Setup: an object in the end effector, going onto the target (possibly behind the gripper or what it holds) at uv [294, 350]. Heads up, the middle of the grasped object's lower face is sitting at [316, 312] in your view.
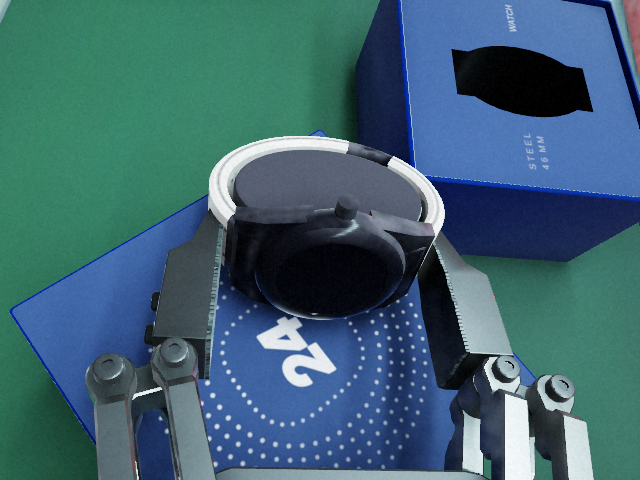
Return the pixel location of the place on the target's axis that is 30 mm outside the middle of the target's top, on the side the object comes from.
[311, 328]

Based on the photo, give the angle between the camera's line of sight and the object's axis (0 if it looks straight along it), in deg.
37

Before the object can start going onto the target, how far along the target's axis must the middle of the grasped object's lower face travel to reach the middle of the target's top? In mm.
Can't tell exactly when looking along the axis: roughly 3 to 22 mm. A look from the side would settle it.

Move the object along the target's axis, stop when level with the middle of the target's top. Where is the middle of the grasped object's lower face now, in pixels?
[312, 318]

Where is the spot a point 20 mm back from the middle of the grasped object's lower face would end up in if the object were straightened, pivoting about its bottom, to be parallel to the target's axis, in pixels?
[330, 293]

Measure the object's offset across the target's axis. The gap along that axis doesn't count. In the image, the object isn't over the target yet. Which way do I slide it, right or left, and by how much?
Left, 5.8 mm

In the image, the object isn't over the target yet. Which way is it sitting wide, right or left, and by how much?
Right, 5.8 mm

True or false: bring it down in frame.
True

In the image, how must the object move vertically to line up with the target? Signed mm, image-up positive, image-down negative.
-10.8 mm

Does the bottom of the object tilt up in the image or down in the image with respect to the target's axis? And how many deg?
20° down

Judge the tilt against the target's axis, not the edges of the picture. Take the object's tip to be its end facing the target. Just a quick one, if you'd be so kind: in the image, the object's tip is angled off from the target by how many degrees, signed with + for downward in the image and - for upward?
+20°
